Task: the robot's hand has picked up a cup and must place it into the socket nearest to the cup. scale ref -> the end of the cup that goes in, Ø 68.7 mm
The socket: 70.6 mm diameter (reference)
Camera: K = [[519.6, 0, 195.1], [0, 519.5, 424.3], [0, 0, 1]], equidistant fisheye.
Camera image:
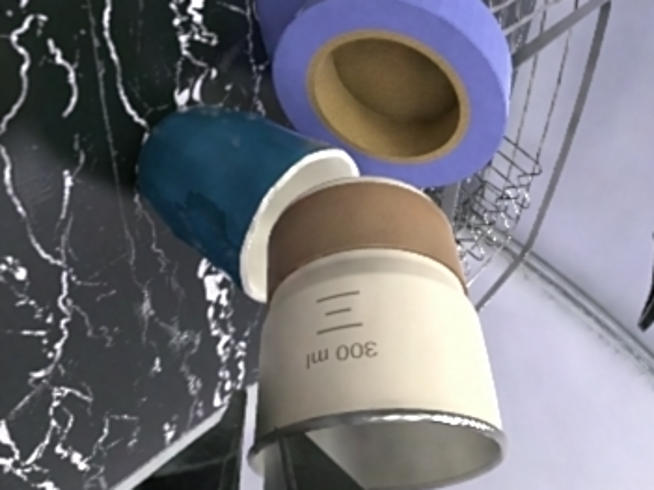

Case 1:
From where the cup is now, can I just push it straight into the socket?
Not yet. Tilt the cup's rear end 20.7° to the left and 6.7° away from the viewer, pivoting on its leading end. Move the cup 9 mm to the left and 4 mm away from the viewer. Then guide it straight in.

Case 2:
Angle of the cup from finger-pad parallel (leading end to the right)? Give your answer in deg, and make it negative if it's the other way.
-1.0

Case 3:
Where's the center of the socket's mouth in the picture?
[386, 101]

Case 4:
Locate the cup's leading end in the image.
[359, 237]

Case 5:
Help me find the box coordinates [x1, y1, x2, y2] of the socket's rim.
[314, 37, 460, 157]

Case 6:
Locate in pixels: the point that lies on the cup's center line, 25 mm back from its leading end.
[366, 292]

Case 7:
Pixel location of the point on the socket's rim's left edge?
[315, 76]

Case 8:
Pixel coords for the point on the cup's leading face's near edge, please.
[381, 174]

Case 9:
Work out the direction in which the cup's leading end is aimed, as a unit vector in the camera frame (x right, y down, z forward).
[0.07, -0.94, 0.34]

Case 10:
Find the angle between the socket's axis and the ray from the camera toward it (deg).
37.1

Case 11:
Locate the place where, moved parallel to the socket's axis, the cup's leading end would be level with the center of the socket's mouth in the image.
[407, 103]
